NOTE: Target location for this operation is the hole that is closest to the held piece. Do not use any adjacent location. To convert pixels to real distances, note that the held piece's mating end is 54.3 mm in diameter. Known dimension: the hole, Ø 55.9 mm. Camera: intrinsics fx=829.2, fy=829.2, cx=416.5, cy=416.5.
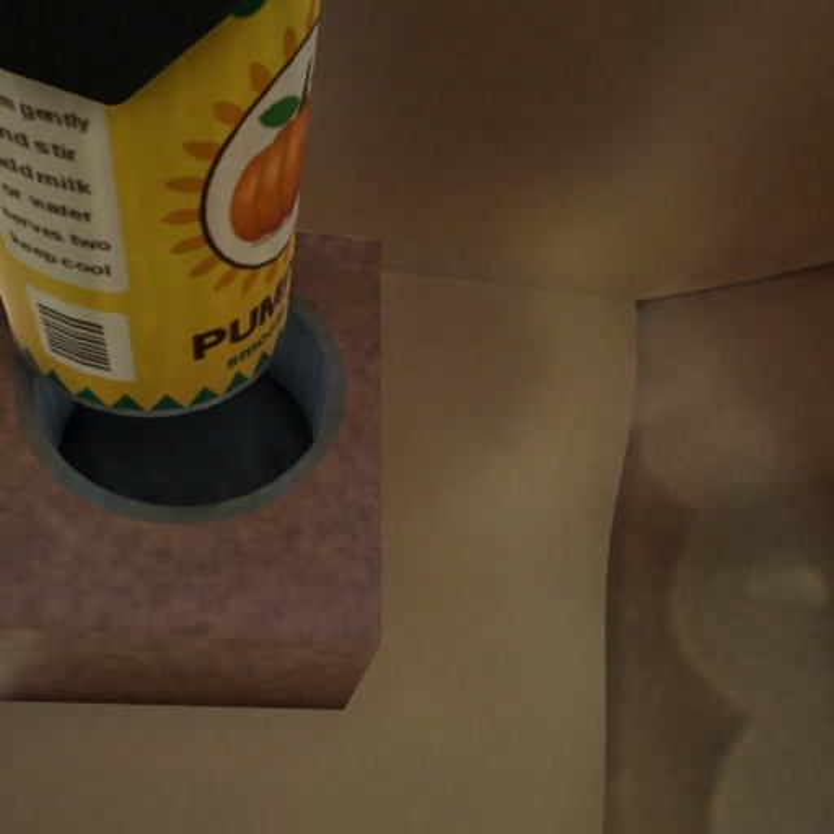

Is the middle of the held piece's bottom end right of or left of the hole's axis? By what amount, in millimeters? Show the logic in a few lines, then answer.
Leading end at (154, 305), hole at (188, 378)
Gap along the axis ≈ 0.9 mm
Pushed straight in, it lands at (154, 308)
Its miss has a component of 29.2 px left
Scale that way ≈ 5.16 px/mm
Offset = 29.2 / 5.16 = 5.7 mm
=> 5.7 mm left

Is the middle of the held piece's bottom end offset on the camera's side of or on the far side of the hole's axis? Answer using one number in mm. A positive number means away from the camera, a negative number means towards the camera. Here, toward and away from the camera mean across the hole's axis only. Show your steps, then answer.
Leading end at (154, 305), hole at (188, 378)
Gap along the axis ≈ 0.9 mm
Pushed straight in, it lands at (154, 308)
Its miss has a component of 70.8 px away from the camera
Scale that way ≈ 3.99 px/mm
Offset = 70.8 / 3.99 = 17.7 mm
=> +17.7

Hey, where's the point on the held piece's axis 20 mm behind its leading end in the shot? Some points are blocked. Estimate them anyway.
(147, 237)

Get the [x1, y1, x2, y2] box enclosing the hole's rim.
[34, 270, 329, 505]

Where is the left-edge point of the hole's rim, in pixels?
(33, 385)

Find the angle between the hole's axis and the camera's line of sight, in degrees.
34

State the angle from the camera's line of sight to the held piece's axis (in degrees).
39

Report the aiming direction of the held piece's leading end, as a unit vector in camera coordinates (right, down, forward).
[-0.20, 0.52, 0.83]

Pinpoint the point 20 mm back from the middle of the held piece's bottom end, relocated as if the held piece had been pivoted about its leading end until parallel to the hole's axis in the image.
(148, 237)
